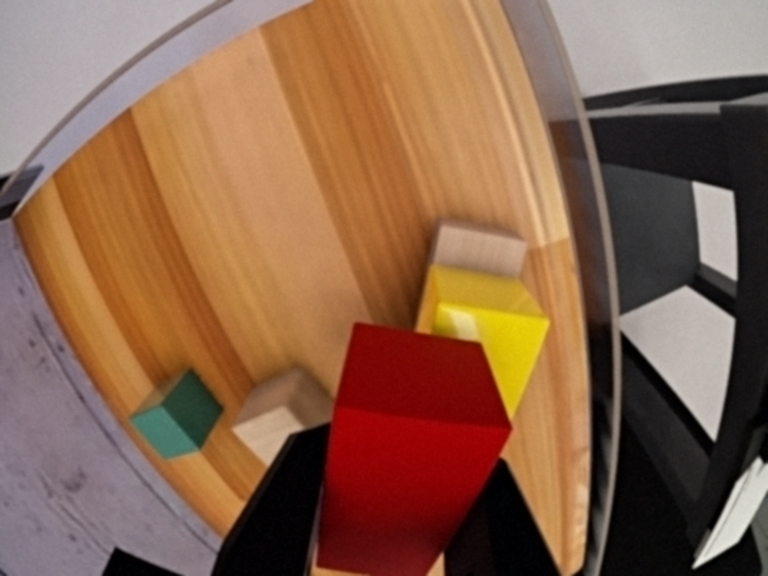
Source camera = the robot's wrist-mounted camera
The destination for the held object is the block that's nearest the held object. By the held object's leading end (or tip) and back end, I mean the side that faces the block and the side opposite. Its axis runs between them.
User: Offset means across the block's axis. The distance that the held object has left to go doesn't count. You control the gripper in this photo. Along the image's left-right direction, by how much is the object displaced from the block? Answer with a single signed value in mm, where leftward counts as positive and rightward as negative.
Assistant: +19.5 mm

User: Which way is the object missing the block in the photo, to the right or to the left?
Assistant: It's missing it to the left.
